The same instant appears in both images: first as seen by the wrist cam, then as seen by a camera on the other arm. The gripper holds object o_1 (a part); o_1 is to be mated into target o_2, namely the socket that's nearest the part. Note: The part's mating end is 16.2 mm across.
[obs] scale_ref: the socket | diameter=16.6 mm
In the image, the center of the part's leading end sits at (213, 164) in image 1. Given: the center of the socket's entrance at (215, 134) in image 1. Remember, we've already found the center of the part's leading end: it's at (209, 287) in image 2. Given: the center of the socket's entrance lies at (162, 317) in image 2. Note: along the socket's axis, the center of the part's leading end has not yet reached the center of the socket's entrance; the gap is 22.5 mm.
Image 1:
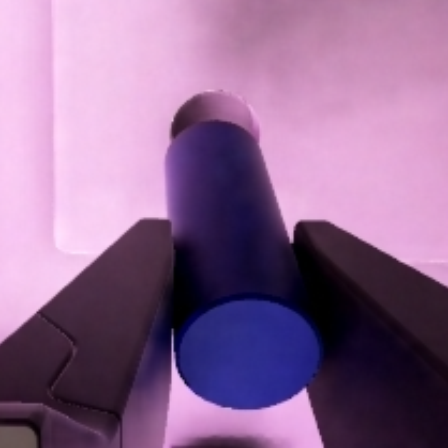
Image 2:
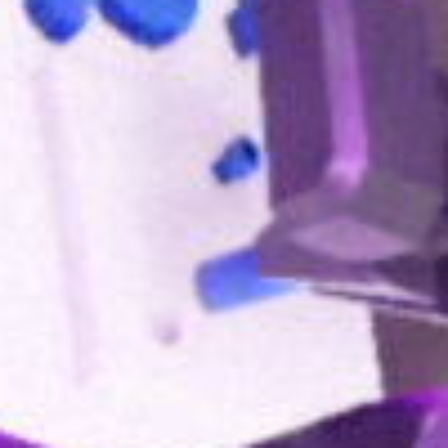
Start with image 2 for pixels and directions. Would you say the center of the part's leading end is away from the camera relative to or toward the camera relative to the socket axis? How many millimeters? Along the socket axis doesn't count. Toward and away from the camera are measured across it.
Toward, 2 mm
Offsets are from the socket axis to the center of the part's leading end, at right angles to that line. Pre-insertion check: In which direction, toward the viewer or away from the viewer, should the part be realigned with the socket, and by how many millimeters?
Away from the viewer, 2 mm
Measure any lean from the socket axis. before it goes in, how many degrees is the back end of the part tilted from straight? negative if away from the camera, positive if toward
+6°
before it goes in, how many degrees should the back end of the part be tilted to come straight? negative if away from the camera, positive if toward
-6°
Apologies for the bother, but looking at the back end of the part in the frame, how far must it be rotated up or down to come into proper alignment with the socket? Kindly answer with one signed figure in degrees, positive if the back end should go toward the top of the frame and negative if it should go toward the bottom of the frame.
+12°
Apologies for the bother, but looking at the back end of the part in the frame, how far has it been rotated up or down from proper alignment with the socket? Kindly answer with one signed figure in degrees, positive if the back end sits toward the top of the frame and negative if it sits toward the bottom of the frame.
-12°
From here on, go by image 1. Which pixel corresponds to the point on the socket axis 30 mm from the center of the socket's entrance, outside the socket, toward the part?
(226, 167)
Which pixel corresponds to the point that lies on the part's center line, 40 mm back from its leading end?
(236, 309)
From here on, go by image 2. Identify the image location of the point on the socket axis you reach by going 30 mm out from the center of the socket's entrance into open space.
(229, 273)
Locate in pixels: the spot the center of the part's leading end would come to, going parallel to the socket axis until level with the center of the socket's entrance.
(160, 320)
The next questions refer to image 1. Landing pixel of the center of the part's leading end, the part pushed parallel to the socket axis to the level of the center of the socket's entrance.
(206, 140)
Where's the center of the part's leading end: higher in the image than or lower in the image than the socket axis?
Lower
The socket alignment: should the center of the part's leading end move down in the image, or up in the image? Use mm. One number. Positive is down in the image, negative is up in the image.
-1
